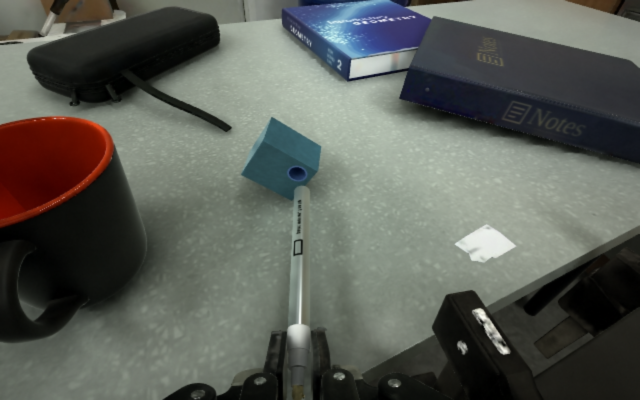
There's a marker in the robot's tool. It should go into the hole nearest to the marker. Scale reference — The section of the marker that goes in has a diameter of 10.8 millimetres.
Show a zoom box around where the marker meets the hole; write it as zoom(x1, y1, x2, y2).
zoom(260, 160, 360, 260)
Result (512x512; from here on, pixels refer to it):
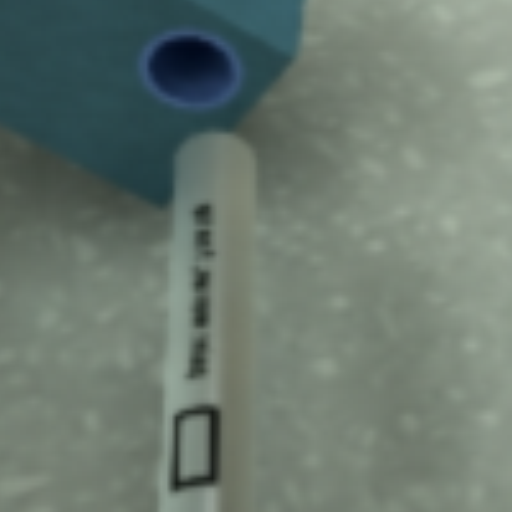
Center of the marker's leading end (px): [215, 156]
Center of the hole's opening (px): [191, 70]
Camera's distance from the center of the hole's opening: 24.4 cm
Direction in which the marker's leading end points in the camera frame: [-0.03, -0.70, 0.71]
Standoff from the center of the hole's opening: 20.6 mm
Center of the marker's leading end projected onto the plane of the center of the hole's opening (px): [232, 60]
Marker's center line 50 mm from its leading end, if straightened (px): [164, 449]

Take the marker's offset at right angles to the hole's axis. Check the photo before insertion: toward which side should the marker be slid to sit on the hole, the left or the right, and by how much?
The left, 5.6 mm

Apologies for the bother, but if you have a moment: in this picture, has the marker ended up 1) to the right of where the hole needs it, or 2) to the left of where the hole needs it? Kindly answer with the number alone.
1

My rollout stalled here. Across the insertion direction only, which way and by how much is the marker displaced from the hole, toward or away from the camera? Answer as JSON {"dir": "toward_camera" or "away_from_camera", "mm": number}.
{"dir": "toward_camera", "mm": 3.4}

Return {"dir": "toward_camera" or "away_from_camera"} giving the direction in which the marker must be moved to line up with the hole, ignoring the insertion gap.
{"dir": "away_from_camera"}

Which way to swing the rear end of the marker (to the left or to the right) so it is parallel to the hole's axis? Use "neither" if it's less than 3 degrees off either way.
Left

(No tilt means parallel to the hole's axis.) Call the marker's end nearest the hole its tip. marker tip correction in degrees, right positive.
6
